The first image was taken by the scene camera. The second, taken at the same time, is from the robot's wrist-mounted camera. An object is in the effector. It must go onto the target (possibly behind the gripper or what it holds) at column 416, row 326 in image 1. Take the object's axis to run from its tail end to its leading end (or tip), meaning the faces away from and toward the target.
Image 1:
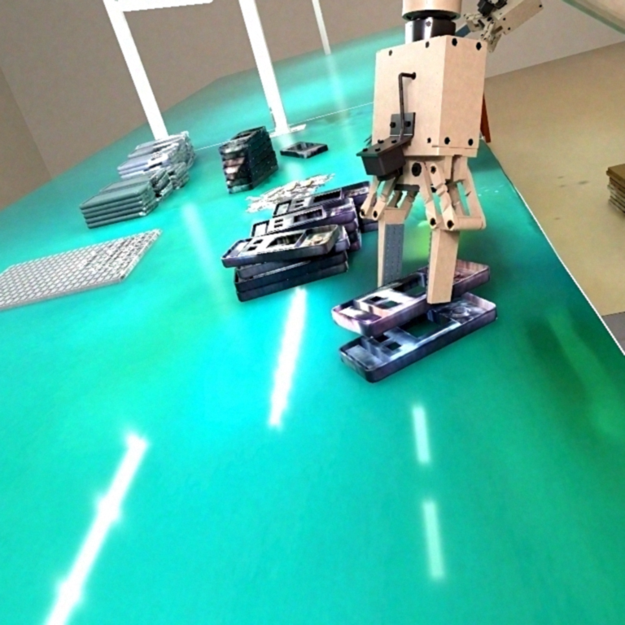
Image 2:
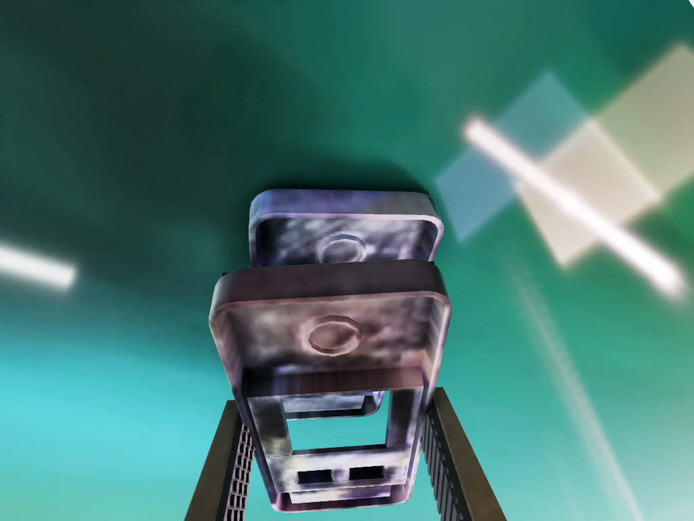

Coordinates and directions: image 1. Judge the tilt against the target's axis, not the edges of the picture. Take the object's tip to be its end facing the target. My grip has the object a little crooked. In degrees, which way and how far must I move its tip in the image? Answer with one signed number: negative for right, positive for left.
-2°
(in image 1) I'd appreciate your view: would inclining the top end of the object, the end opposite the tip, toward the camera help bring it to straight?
Yes
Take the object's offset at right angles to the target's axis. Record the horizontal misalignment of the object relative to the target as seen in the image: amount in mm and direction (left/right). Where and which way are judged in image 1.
2 mm right
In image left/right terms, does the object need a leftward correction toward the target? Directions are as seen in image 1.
Yes
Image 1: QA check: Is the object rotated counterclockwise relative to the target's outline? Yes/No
Yes
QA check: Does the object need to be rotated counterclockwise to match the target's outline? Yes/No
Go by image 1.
No
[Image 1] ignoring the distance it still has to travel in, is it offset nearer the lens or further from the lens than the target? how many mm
further from the lens, 2 mm
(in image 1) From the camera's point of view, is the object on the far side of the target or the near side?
The far side
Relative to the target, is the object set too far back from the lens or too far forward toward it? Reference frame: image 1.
Too far back from the lens, 2 mm.
